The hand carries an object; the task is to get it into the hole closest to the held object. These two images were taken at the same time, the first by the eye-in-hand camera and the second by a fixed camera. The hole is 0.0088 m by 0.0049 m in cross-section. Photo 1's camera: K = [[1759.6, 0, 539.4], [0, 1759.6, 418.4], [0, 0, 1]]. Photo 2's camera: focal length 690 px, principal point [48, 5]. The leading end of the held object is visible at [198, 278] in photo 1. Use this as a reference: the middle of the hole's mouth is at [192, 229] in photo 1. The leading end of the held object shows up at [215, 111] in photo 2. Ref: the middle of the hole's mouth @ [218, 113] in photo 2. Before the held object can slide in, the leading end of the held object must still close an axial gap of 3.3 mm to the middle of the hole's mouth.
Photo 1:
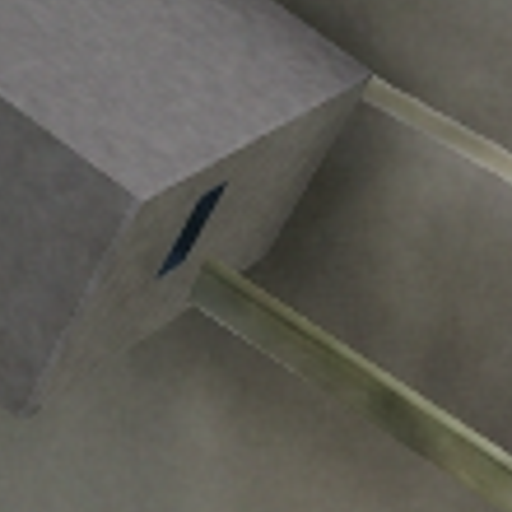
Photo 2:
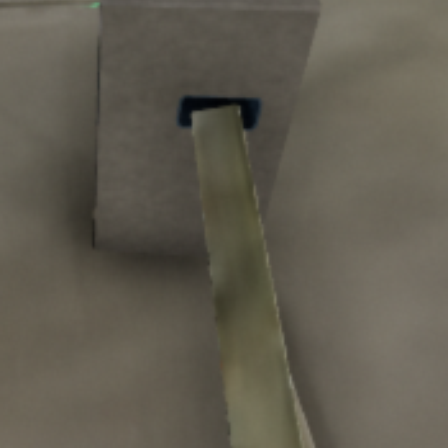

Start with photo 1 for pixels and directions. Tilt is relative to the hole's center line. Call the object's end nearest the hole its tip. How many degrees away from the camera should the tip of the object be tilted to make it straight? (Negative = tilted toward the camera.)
4°

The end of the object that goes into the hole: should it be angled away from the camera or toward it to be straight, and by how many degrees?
Away from the camera, 4°

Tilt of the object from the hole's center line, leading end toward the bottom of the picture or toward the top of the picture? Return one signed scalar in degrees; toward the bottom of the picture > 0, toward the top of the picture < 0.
3

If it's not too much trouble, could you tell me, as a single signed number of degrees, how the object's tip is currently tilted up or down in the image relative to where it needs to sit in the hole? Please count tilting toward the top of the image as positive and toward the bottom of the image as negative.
-3°

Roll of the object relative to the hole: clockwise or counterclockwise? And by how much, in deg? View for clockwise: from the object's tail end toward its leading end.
Counterclockwise, 18°

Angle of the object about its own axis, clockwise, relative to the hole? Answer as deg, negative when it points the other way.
-18

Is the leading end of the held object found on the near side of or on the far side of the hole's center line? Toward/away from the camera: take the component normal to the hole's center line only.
Near side

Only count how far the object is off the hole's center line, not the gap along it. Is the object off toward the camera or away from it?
toward

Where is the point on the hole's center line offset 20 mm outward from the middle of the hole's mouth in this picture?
[387, 375]

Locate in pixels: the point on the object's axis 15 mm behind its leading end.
[354, 382]

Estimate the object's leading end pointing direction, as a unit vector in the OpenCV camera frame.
[-0.83, -0.56, -0.05]

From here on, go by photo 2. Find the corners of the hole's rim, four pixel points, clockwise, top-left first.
[182, 96], [260, 99], [253, 129], [178, 126]

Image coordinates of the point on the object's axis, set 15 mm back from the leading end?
[234, 237]

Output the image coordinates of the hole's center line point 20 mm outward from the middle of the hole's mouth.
[244, 269]

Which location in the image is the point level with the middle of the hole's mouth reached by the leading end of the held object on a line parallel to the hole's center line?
[211, 90]

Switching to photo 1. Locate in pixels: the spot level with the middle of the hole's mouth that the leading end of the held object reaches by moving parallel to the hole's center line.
[165, 253]

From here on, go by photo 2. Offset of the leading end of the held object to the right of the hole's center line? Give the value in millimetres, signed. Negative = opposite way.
-0.3
